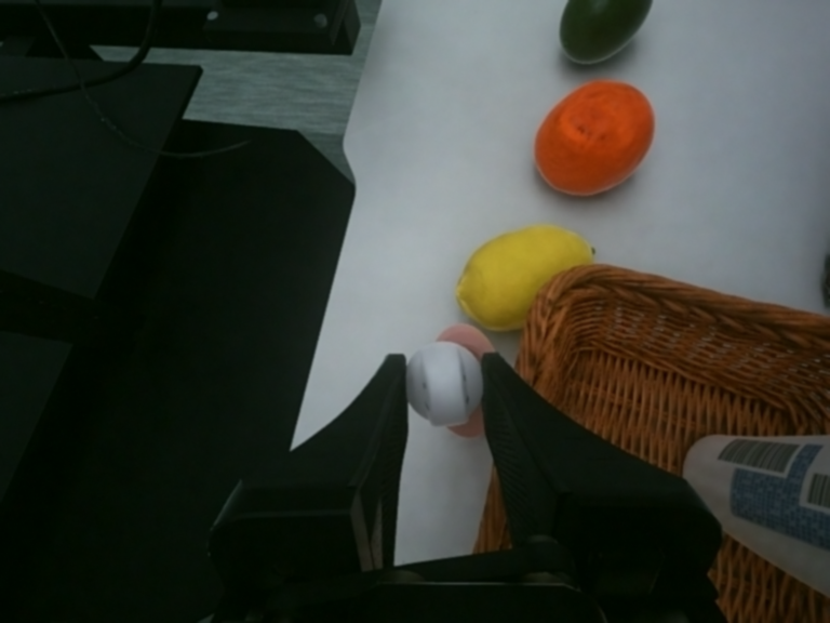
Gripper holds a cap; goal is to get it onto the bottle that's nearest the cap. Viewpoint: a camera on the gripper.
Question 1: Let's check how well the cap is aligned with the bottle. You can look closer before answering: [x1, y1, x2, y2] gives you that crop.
[370, 310, 540, 480]
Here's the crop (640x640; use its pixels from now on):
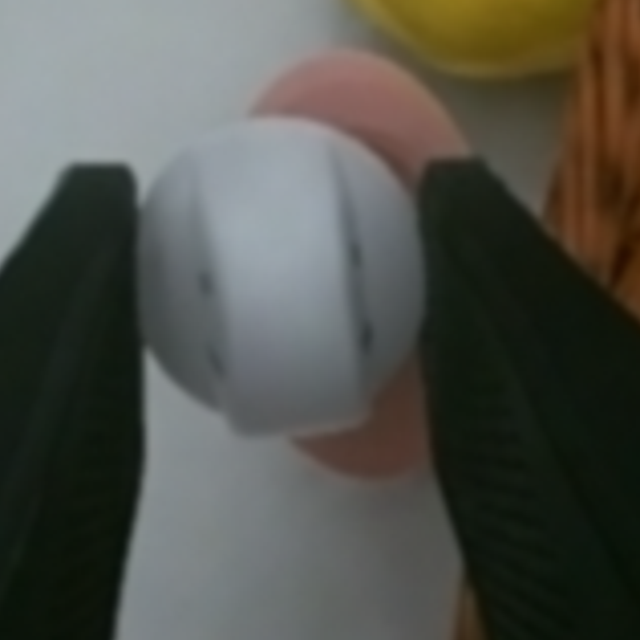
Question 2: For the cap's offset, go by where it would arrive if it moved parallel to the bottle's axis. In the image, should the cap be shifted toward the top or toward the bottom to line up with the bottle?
Toward the top
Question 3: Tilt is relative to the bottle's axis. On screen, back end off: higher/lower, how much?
Lower, 22°
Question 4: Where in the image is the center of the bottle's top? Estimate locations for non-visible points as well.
(359, 203)
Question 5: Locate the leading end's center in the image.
(274, 260)
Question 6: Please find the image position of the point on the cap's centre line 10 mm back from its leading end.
(282, 293)
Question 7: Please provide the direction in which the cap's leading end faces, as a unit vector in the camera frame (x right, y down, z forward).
[0.01, -0.09, 1.00]
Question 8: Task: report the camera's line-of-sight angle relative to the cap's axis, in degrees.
17
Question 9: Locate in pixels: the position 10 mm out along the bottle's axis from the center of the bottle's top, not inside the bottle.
(362, 189)
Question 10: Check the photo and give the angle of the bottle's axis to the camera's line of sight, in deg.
8
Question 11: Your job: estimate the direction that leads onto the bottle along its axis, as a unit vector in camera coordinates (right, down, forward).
[0.11, 0.28, 0.95]
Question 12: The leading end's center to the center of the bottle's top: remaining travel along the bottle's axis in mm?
Unclear when looking along the axis: probably 0 to 12 mm. A side view would help.
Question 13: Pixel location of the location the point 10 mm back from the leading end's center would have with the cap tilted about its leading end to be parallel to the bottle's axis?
(271, 249)
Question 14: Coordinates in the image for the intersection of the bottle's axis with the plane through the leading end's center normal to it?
(361, 192)
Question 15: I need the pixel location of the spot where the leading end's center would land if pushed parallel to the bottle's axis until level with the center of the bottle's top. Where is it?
(277, 268)
